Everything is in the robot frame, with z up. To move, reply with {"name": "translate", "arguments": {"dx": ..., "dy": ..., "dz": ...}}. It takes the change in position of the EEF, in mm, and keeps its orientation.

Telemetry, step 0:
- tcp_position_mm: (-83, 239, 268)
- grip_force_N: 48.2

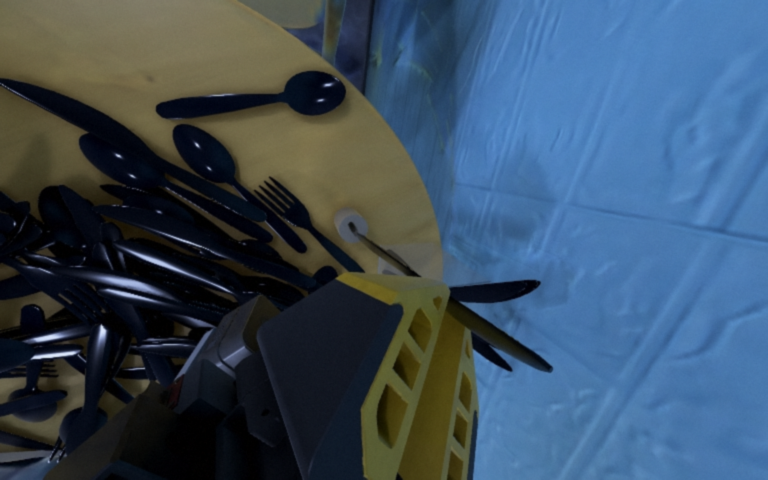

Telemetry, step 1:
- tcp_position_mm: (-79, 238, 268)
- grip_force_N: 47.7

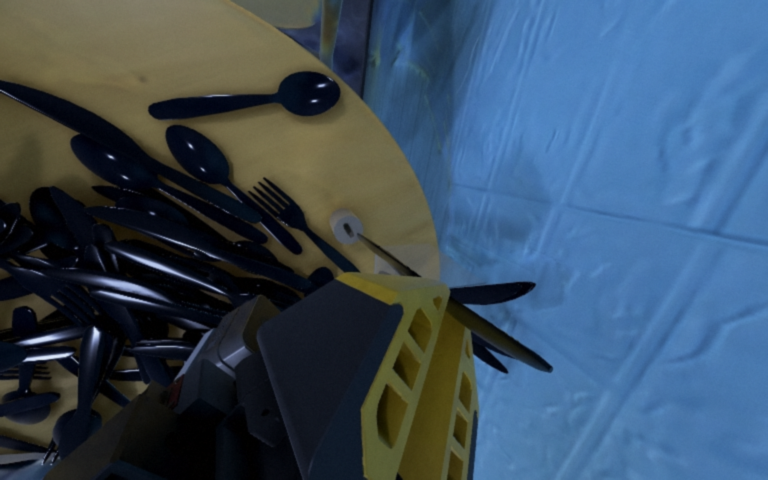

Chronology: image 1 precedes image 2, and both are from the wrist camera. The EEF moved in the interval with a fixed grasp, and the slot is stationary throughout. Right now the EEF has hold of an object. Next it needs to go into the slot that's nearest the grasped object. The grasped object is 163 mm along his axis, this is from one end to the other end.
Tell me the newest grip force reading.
47.7 N
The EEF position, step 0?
(-83, 239, 268)
